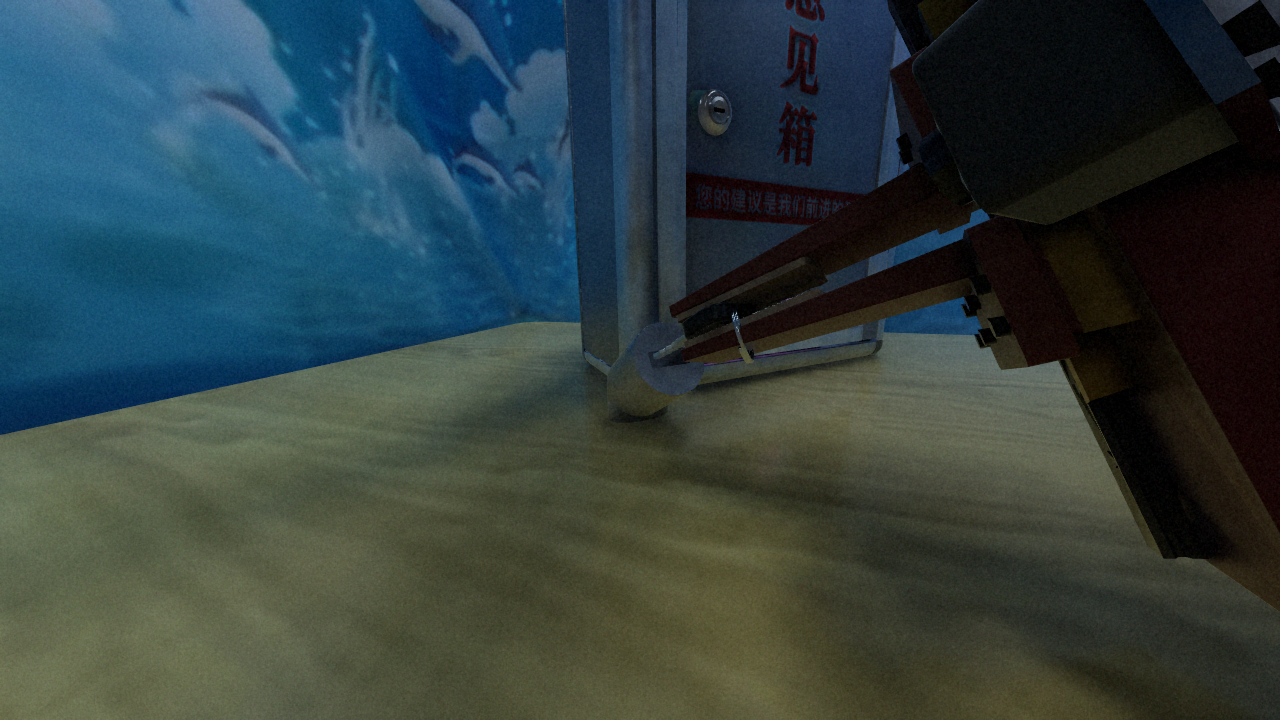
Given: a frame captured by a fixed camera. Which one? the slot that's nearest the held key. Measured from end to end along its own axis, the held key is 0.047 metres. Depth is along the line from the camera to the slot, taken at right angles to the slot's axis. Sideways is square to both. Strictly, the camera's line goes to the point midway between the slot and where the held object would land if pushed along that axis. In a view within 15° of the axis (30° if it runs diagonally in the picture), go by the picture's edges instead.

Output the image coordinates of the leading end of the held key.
(654, 357)
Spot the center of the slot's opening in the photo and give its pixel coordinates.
(670, 357)
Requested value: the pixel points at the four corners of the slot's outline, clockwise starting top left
(647, 352), (686, 346), (691, 362), (652, 368)
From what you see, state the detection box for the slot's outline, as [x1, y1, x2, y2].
[647, 346, 691, 368]
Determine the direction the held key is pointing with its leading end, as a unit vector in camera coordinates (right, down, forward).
[-0.53, 0.30, 0.79]
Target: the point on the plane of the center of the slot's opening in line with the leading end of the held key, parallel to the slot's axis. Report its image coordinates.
(651, 360)
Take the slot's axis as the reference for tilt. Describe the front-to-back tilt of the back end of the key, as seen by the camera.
Leaning away from the camera
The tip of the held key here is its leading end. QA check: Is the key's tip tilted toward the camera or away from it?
The tip is tilted 9° toward the camera.
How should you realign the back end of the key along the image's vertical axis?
Tilt it up
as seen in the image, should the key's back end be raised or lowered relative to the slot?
it should be raised.
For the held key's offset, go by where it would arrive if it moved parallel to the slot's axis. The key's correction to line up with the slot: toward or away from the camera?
Away
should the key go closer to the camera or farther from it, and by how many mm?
farther from the camera, 6.9 mm
